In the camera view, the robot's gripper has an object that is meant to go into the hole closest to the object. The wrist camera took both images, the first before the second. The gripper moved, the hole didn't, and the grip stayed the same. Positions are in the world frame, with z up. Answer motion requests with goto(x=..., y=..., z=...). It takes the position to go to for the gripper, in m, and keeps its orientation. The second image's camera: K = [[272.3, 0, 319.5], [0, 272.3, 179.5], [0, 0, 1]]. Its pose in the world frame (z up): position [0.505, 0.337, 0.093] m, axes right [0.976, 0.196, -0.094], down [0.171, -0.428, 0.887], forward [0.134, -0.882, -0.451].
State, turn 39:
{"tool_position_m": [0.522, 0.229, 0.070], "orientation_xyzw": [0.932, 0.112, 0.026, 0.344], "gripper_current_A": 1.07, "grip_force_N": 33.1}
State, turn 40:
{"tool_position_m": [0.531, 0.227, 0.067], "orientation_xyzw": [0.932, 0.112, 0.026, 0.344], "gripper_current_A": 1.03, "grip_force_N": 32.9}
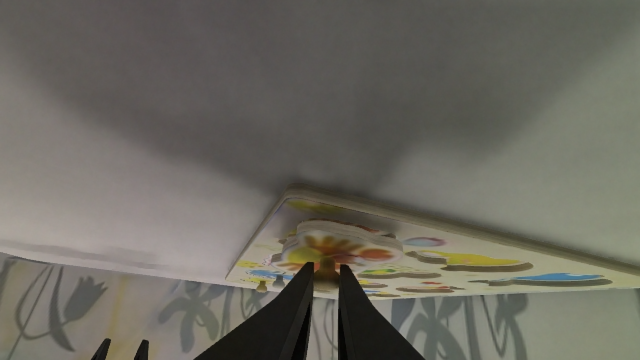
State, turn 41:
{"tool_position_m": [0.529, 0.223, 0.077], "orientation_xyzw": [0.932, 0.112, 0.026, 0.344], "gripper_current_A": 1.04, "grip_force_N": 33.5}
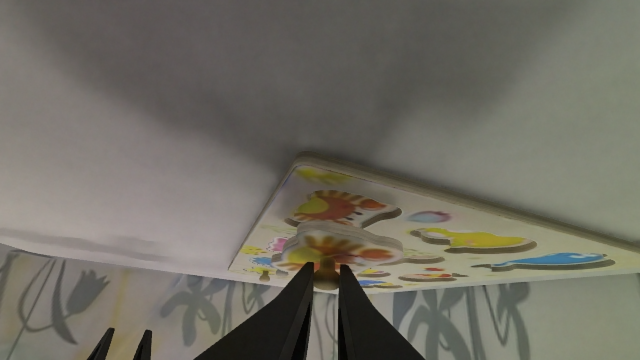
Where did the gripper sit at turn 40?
[0.531, 0.227, 0.067]
